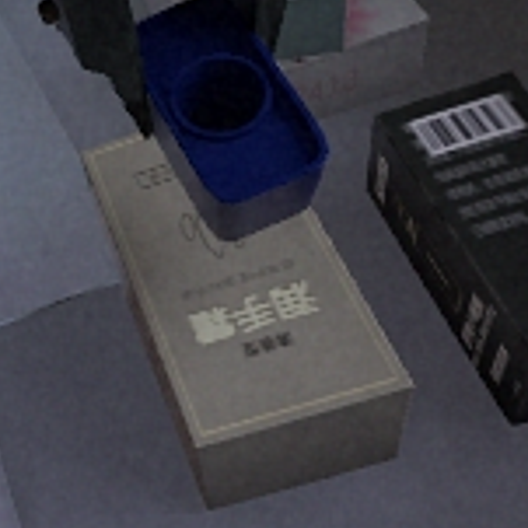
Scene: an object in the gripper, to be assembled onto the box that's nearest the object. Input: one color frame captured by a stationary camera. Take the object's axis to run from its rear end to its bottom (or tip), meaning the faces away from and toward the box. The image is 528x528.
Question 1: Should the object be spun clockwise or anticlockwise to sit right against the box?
clockwise
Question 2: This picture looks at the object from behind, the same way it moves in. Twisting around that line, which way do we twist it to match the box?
Clockwise.
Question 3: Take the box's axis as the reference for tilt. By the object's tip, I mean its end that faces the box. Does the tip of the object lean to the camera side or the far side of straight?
It leans to the far side, by 11°.
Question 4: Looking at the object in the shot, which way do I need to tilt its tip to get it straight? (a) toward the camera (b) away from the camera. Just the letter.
a
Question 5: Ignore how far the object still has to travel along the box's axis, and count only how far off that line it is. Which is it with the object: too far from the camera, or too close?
Too far from the camera, 4 mm.
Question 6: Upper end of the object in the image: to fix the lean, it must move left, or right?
left
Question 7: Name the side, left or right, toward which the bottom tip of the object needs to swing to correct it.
right
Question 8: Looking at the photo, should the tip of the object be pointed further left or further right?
It should be pointed further right.
